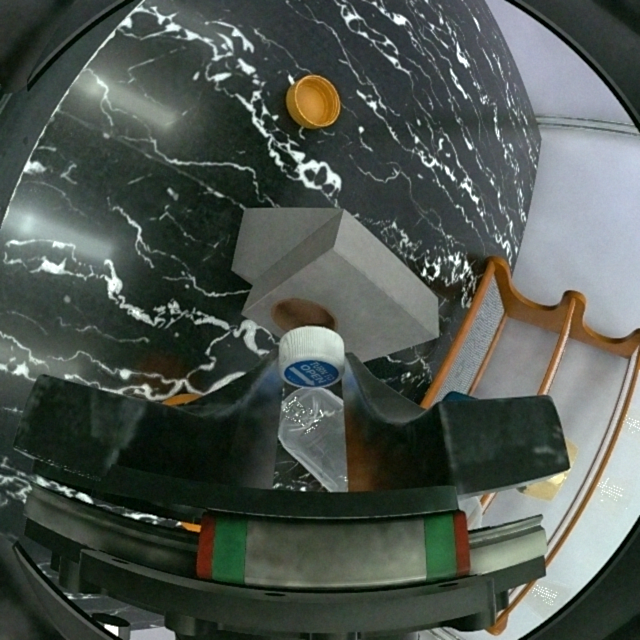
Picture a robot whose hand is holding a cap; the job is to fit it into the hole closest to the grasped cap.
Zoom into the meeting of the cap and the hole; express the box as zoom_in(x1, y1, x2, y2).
zoom_in(240, 260, 380, 400)
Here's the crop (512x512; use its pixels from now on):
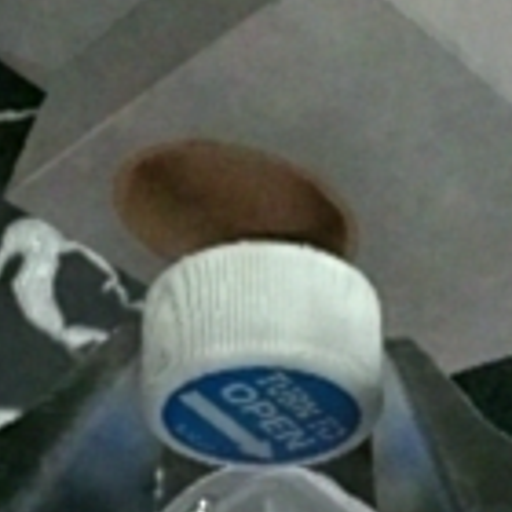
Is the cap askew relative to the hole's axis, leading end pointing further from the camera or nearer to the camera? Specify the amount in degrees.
further, 7°
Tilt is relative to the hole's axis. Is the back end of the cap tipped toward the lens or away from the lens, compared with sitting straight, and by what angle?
Toward the lens, 7°
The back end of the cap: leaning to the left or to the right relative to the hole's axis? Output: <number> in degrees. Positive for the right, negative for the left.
+11
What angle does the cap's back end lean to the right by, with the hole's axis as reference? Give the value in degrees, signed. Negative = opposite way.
+11
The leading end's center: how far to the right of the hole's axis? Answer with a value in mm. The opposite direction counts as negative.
+7
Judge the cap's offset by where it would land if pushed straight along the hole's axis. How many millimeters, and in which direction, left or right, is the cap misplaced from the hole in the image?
7 mm, right
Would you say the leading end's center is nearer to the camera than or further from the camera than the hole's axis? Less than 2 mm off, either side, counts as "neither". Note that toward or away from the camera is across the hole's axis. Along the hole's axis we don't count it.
neither
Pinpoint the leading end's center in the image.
[261, 313]
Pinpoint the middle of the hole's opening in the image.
[234, 221]
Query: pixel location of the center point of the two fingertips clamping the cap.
[260, 312]
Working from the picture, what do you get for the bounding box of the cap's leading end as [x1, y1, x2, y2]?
[145, 240, 379, 374]
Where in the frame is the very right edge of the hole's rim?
[346, 251]
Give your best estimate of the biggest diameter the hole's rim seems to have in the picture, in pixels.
232 px
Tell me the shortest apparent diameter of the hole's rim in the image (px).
127 px
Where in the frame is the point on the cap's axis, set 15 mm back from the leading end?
[261, 413]
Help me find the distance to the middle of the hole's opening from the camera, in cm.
15.5 cm
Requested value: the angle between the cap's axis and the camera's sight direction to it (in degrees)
55°
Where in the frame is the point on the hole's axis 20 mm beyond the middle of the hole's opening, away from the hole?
[197, 350]
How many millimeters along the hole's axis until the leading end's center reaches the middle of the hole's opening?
12 mm
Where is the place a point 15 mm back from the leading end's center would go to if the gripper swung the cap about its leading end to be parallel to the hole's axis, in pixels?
[235, 416]
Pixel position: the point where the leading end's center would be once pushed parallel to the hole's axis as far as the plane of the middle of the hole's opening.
[280, 238]
